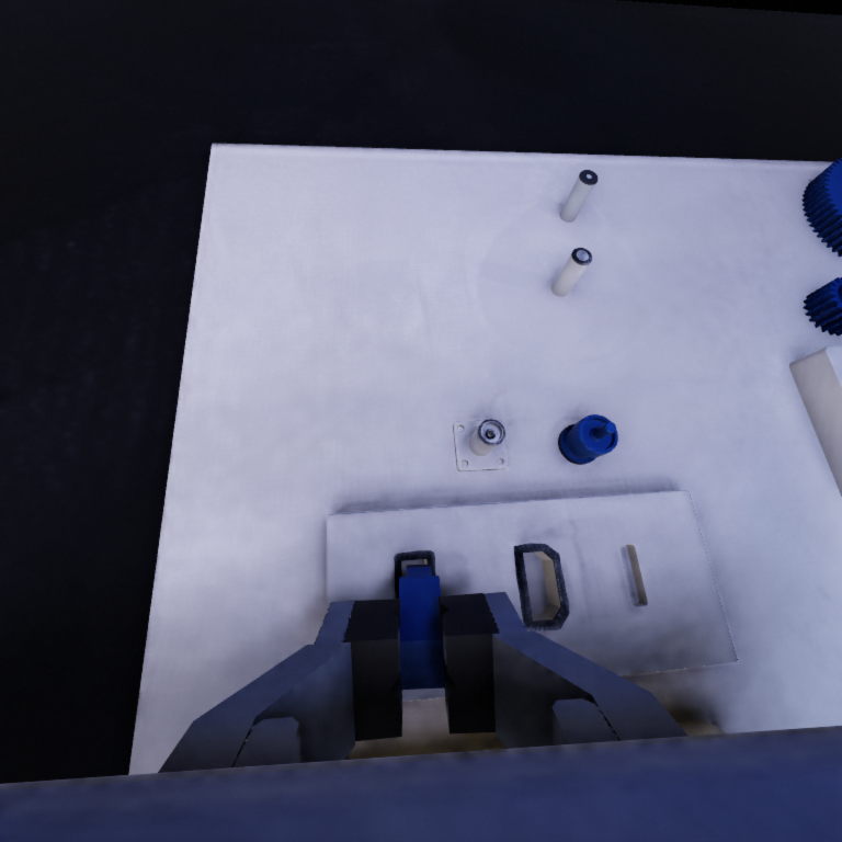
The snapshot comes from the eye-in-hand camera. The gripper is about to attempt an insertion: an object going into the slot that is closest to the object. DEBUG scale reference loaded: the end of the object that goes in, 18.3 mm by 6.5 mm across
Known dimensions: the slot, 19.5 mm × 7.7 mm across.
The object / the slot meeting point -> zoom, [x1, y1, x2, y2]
[350, 530, 510, 690]
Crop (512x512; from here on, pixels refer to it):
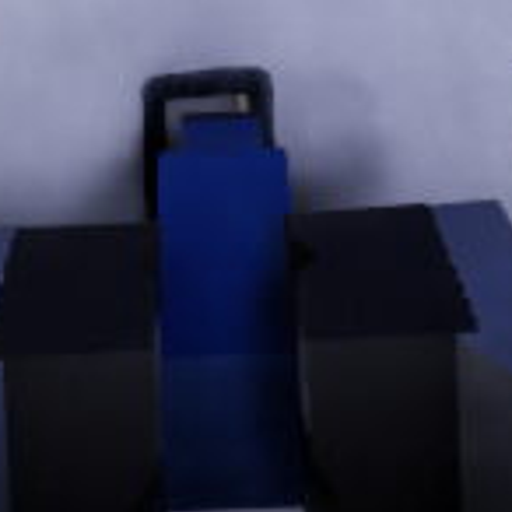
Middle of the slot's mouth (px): (213, 213)
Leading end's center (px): (222, 221)
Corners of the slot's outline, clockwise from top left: (163, 99), (248, 92), (266, 332), (176, 341)
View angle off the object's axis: 26°
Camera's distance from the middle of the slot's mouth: 11.8 cm
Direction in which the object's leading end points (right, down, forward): [-0.02, -0.02, 1.00]
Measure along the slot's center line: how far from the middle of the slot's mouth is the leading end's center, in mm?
Hard to tell from nearly end-on: probably 0 to 10 mm. A side view would help.
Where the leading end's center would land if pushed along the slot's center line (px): (216, 211)
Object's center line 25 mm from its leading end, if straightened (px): (254, 274)
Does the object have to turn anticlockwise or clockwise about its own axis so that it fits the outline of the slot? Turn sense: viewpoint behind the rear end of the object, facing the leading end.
Anticlockwise
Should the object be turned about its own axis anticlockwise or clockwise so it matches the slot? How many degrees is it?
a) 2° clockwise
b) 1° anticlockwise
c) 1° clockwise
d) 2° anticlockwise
d
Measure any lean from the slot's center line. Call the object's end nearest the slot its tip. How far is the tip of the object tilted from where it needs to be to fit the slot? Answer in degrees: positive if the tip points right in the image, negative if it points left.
+3°
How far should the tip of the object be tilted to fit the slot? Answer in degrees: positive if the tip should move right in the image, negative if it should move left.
-3°
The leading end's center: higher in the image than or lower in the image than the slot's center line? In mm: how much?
Higher, 0.2 mm
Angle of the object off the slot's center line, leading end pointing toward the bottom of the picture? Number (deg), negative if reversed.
-19
